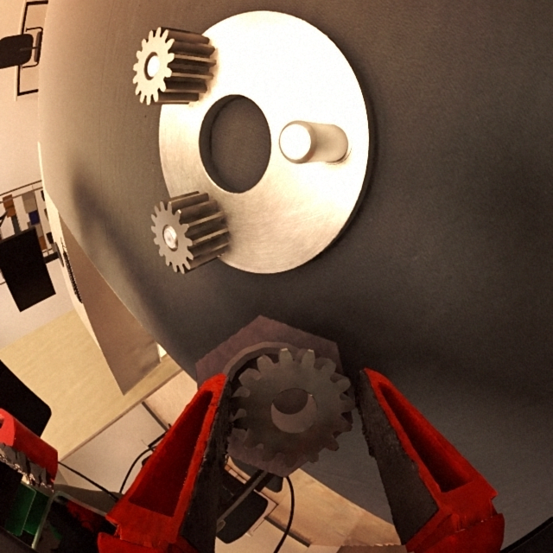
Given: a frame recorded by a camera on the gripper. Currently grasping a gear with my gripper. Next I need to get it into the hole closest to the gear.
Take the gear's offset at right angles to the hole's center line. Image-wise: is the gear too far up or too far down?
Too far down

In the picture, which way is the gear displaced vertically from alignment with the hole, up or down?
Down

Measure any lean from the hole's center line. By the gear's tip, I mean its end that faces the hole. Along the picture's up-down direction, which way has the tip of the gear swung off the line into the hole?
Upward

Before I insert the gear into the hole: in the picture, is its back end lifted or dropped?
Dropped

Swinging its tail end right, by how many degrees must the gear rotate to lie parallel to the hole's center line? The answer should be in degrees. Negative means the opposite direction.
-1

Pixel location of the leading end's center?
(289, 397)

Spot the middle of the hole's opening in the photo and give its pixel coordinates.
(272, 395)

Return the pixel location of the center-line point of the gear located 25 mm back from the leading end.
(294, 410)

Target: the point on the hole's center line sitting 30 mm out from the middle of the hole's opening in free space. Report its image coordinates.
(269, 391)

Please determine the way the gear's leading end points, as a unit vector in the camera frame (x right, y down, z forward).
[-0.01, 0.25, 0.97]

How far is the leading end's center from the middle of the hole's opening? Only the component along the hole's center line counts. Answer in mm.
Can't tell exactly from nearly end-on: probably 0 to 14 mm. A side view would settle it.

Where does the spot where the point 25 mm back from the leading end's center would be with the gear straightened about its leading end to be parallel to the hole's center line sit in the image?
(292, 394)

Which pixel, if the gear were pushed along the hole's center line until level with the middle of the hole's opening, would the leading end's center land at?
(289, 397)

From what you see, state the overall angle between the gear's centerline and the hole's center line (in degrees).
13°

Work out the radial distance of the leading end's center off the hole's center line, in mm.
7.6 mm
